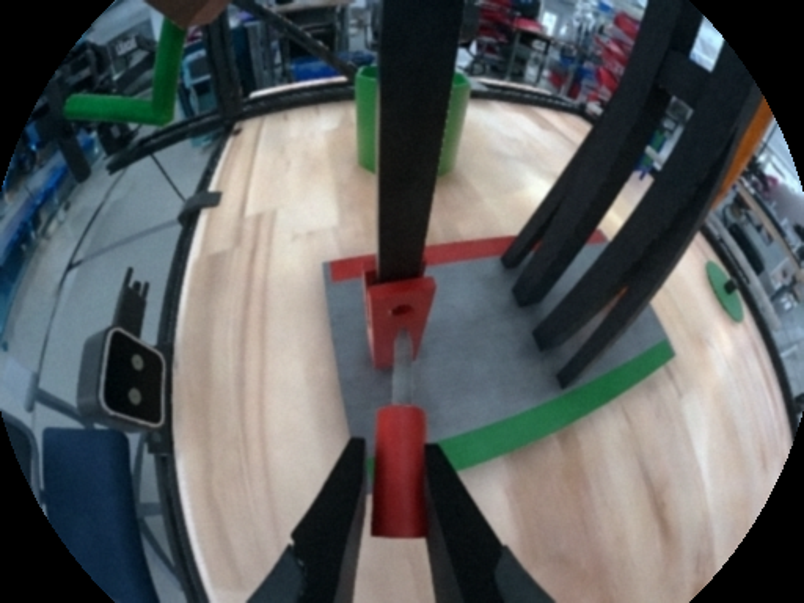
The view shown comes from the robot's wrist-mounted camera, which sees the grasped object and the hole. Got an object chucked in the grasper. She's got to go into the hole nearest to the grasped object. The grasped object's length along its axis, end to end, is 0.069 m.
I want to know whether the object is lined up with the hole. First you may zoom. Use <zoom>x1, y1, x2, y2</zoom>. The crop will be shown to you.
<zoom>330, 250, 490, 410</zoom>
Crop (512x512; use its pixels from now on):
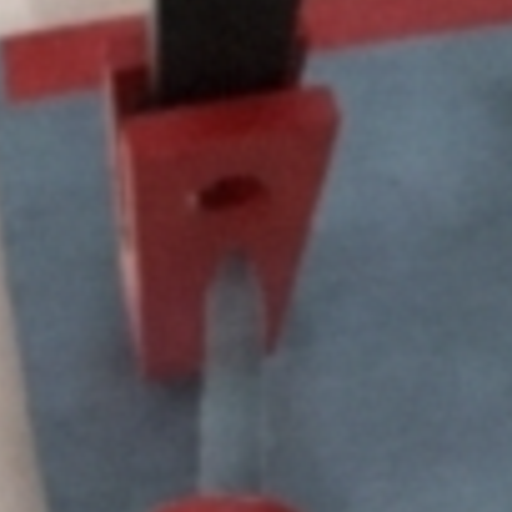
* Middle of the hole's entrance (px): [231, 199]
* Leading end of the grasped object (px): [236, 252]
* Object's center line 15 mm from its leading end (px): [234, 364]
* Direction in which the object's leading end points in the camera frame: [0.02, -0.70, 0.71]
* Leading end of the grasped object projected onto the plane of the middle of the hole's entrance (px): [228, 222]
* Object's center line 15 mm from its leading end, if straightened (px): [272, 375]
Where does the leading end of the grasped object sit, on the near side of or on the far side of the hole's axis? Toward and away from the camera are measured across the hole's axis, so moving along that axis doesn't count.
Far side
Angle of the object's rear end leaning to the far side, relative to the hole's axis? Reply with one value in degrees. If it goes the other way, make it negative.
-17
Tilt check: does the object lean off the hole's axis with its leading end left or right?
Right
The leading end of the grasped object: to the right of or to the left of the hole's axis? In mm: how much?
1 mm left
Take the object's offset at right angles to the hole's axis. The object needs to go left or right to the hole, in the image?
Right
